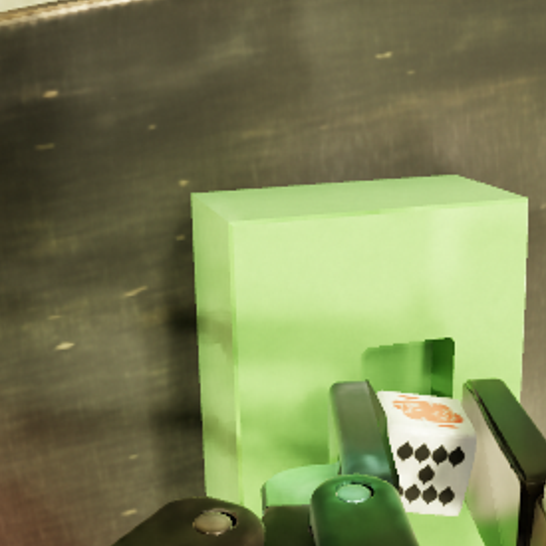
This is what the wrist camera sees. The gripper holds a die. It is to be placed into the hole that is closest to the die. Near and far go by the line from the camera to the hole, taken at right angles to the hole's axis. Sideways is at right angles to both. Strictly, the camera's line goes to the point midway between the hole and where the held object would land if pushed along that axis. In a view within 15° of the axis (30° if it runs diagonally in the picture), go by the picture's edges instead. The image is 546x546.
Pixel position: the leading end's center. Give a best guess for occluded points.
(409, 432)

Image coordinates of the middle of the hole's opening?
(408, 390)

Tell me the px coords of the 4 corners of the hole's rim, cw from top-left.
(360, 348), (455, 336), (451, 428), (360, 443)

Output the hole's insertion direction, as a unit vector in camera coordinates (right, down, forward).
[-0.27, -0.22, 0.94]

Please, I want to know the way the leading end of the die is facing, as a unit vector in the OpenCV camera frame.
[-0.03, -0.27, 0.96]

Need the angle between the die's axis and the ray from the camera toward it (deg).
28

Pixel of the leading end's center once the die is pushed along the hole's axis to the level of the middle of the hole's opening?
(397, 421)

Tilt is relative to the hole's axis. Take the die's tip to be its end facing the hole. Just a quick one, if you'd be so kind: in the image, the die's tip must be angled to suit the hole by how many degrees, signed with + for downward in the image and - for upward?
+12°

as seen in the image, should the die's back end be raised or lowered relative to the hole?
it should be raised.

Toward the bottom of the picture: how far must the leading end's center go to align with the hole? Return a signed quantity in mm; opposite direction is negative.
-5.6

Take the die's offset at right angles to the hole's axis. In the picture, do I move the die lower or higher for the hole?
Move it higher in the picture.

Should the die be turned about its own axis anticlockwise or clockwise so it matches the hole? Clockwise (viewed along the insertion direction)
anticlockwise

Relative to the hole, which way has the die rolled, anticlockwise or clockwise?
clockwise

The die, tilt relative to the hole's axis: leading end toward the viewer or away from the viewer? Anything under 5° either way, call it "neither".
away

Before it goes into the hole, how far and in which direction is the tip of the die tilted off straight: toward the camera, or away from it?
8° away from the camera

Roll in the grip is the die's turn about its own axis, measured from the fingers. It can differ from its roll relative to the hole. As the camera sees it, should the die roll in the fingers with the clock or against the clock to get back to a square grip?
against the clock

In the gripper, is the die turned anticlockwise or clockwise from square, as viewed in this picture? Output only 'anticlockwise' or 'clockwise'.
clockwise

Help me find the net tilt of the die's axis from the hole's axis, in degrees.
15
